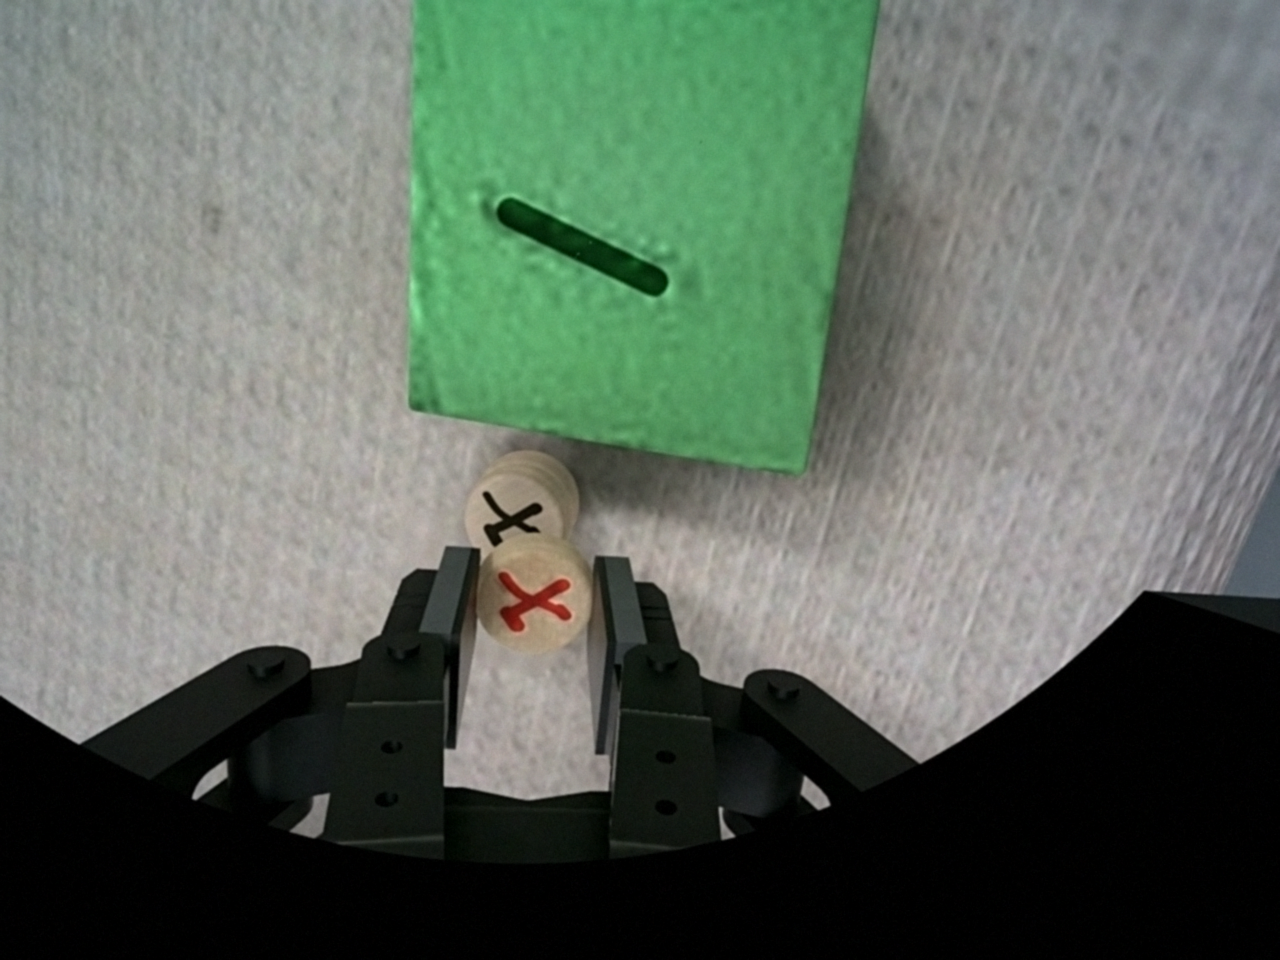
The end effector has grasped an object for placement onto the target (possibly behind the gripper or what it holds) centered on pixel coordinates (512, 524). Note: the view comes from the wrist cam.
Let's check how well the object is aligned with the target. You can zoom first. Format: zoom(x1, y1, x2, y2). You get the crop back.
zoom(340, 380, 660, 700)
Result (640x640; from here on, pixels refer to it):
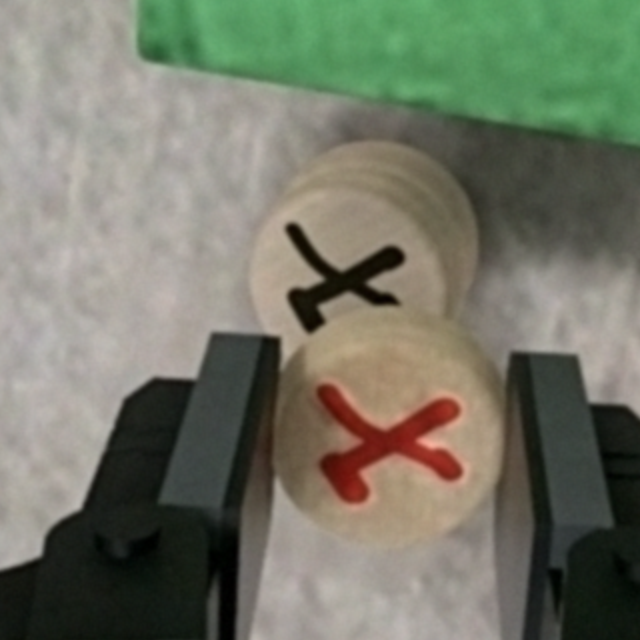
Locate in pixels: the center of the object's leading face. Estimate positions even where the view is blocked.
[391, 404]
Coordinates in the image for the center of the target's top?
[344, 288]
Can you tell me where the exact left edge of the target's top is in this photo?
[244, 282]
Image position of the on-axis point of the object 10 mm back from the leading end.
[389, 448]
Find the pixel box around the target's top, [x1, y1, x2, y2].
[246, 188, 445, 385]
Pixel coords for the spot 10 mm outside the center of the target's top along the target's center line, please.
[315, 317]
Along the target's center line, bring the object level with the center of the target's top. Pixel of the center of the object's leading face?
[427, 359]
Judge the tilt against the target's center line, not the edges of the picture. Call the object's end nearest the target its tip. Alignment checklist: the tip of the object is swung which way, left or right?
left
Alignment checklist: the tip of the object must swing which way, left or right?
right
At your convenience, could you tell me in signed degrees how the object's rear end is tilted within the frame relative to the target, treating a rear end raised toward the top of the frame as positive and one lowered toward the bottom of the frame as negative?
-4°
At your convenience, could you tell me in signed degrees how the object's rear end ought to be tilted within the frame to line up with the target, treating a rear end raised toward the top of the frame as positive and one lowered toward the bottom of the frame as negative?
+4°
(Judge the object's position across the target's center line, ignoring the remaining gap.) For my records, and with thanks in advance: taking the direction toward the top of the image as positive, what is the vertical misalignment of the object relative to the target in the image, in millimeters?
-8 mm
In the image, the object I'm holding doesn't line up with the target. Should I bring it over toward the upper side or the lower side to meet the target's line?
upper
